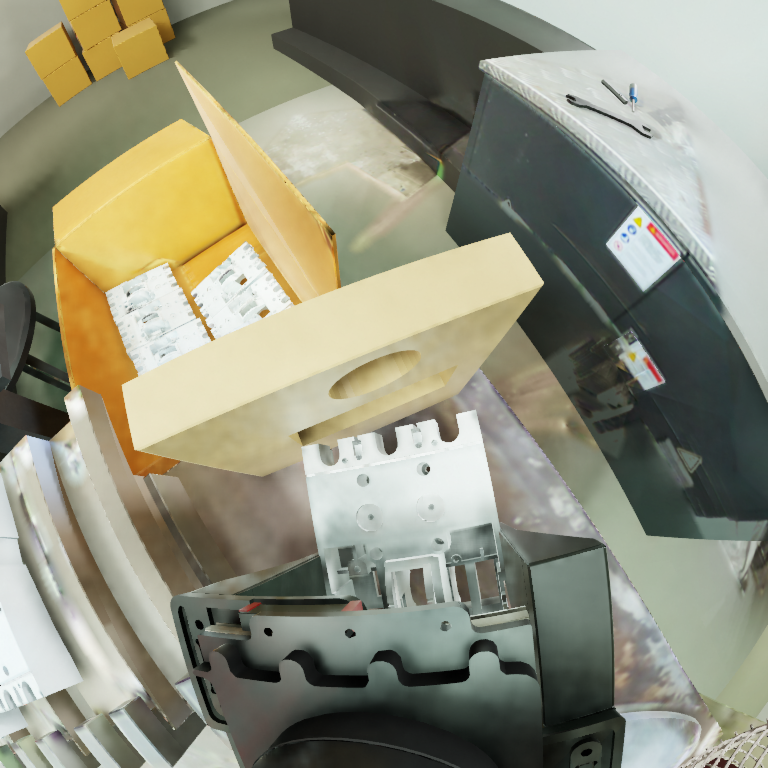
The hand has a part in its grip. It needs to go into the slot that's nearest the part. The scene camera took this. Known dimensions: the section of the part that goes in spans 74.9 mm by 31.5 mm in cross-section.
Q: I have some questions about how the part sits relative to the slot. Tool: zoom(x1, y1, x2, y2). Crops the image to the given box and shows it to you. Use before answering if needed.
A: zoom(140, 340, 500, 700)
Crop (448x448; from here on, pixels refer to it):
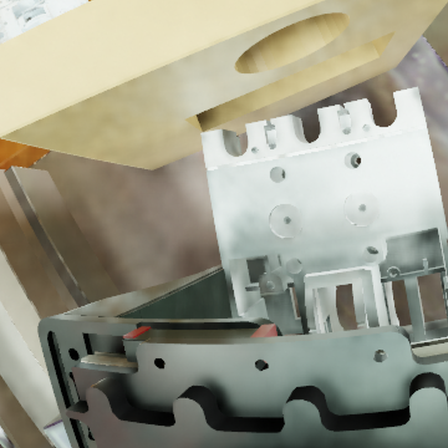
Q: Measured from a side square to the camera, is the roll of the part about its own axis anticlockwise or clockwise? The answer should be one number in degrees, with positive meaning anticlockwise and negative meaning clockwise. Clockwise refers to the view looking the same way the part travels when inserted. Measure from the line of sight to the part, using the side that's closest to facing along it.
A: 11
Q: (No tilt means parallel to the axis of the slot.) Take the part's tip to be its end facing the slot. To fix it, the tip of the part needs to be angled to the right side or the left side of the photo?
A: It needs to be angled to the left side.
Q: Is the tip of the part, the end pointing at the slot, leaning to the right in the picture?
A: Yes
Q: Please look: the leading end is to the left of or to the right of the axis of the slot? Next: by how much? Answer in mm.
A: 2.4 mm right
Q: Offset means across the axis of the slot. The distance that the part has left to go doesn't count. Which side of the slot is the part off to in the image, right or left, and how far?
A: Right, 2.4 mm
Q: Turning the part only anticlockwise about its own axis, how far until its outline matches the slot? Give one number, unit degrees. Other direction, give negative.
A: -15
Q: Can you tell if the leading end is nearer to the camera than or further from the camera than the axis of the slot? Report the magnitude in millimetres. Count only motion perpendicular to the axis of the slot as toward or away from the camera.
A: 2.5 mm further
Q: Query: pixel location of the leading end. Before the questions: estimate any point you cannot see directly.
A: (314, 116)
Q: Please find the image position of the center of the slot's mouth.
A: (292, 85)
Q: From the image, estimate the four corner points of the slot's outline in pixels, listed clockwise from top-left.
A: (184, 119), (396, 30), (379, 57), (202, 132)
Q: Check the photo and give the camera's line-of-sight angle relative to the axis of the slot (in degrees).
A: 78
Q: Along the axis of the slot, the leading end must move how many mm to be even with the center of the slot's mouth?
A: 13.1 mm
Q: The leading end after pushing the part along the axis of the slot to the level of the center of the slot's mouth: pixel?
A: (299, 83)
